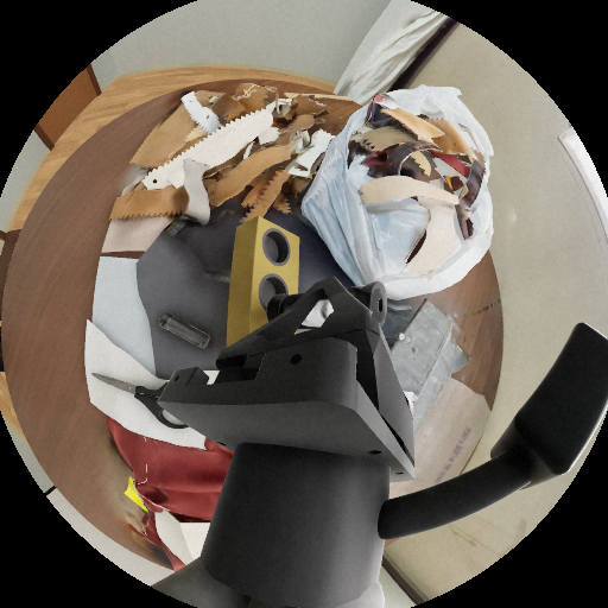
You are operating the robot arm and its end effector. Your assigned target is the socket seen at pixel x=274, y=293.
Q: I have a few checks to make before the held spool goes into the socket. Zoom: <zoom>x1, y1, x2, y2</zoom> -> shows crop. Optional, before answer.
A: <zoom>220, 200, 440, 420</zoom>
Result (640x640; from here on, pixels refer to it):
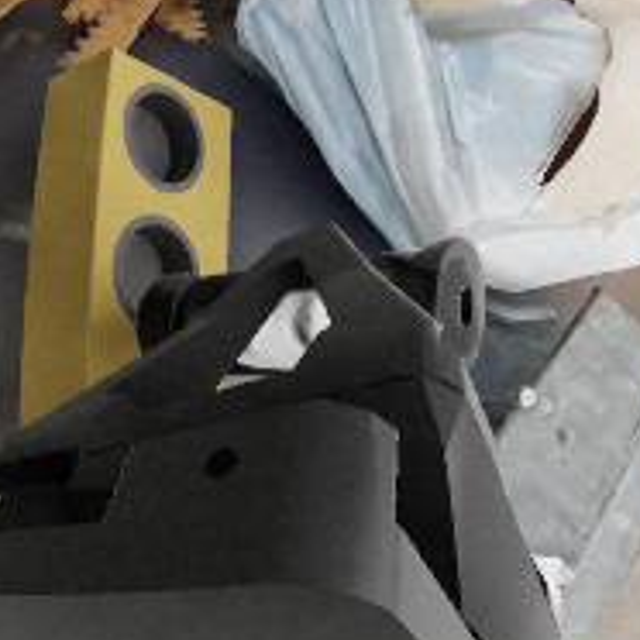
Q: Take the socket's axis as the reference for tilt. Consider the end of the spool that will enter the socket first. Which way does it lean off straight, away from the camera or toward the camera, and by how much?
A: Away from the camera, 4°
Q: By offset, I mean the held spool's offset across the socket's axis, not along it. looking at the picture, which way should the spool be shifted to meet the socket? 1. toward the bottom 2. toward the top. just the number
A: 2
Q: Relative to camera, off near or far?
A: Near
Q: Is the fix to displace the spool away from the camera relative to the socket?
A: Yes
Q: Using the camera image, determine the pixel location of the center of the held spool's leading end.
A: (174, 327)
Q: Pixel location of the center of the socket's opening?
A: (159, 273)
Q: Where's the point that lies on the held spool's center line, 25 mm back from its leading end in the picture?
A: (244, 323)
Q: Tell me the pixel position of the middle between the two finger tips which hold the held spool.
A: (338, 291)
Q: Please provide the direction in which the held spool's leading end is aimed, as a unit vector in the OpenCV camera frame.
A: [-0.74, 0.07, 0.67]
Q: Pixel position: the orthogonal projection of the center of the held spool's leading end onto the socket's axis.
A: (211, 265)
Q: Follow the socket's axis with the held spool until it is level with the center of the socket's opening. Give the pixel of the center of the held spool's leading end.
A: (122, 330)
